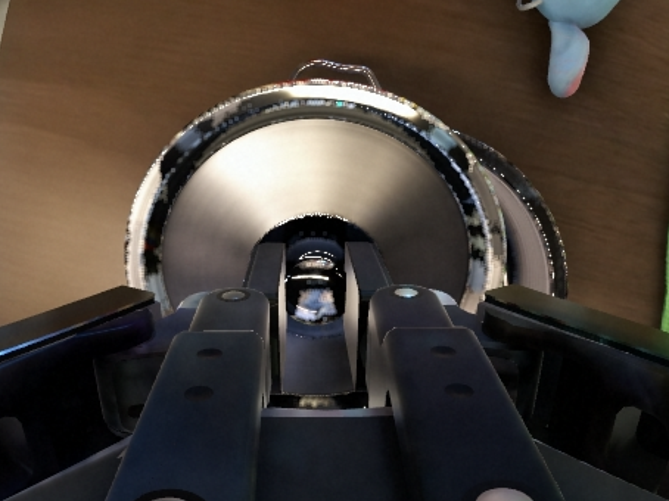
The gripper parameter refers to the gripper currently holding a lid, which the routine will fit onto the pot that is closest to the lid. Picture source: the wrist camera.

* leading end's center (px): [315, 272]
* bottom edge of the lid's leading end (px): [314, 400]
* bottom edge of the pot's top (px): [392, 457]
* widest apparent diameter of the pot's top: 342 px
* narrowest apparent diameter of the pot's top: 332 px
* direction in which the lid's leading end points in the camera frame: [0.01, -0.35, 0.94]
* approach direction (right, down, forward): [0.13, -0.07, 0.99]
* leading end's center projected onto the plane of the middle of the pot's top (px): [321, 262]

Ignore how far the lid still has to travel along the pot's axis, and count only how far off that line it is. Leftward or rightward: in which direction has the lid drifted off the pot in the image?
Leftward

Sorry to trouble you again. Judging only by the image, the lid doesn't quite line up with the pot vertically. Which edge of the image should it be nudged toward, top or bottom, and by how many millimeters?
Bottom, 10 mm

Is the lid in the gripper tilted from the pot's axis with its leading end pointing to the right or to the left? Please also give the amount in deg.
7° left

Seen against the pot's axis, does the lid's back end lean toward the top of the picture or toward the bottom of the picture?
down

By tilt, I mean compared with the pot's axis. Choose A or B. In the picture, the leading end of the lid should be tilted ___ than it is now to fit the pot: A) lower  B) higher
A
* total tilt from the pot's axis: 18°
